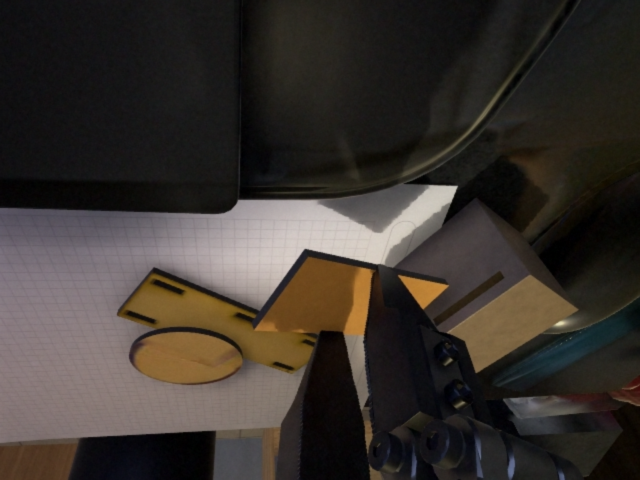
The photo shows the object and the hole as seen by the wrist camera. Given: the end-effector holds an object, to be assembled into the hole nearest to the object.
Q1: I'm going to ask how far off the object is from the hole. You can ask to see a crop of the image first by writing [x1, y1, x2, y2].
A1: [220, 140, 560, 480]
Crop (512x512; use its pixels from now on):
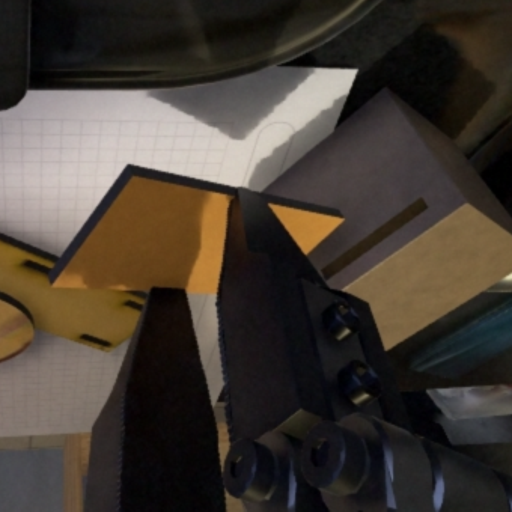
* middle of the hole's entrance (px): (371, 240)
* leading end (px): (300, 254)
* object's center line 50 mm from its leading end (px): (137, 233)
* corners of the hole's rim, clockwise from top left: (320, 270), (421, 196), (428, 207), (325, 281)
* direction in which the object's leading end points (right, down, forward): [0.78, 0.18, 0.60]
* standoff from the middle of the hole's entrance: 12.1 mm
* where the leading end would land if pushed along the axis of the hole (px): (330, 270)
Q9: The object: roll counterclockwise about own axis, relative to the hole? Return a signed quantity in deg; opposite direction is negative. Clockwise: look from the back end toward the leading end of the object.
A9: +2
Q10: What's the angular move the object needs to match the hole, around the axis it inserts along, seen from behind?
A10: 2 degrees clockwise
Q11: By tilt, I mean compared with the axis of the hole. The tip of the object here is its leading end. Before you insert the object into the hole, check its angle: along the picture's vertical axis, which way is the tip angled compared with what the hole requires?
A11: Up
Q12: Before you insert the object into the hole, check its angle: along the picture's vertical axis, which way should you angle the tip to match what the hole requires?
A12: Down
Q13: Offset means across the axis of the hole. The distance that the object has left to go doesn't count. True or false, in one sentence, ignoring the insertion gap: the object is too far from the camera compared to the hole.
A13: True, it is too far from the camera.
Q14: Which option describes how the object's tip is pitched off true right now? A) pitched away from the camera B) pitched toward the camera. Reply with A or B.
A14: A
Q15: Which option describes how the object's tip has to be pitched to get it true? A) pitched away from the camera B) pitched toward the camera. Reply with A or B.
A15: B
